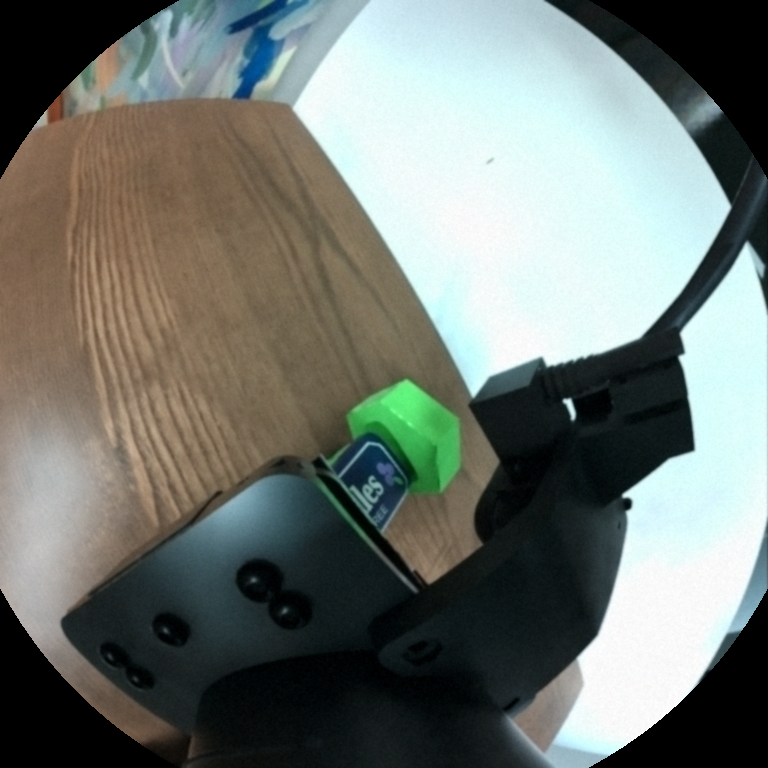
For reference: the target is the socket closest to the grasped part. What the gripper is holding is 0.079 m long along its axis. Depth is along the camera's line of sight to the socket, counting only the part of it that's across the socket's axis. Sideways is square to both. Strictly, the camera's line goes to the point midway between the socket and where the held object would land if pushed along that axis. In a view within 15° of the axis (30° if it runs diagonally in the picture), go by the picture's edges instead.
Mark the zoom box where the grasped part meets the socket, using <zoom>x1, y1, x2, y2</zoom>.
<zoom>310, 370, 460, 520</zoom>
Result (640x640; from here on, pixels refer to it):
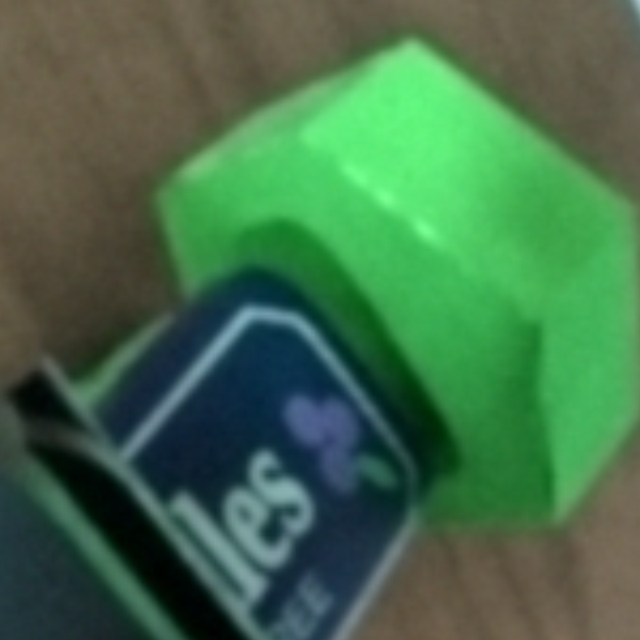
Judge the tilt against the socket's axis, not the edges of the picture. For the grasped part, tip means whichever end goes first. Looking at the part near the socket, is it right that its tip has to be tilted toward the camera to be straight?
Yes
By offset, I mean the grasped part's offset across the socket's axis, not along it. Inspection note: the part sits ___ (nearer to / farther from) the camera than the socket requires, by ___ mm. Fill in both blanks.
Farther from, 5.1 mm
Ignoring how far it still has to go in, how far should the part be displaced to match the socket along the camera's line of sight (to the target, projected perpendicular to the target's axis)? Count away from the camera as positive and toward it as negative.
-5.1 mm
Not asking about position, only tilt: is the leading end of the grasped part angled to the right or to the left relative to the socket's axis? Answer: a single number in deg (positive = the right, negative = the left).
-7
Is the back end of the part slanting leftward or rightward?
It slants rightward.
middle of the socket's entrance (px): [346, 356]
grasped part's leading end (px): [319, 390]
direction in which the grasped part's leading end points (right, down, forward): [0.47, -0.46, 0.75]
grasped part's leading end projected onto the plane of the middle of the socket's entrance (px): [335, 374]
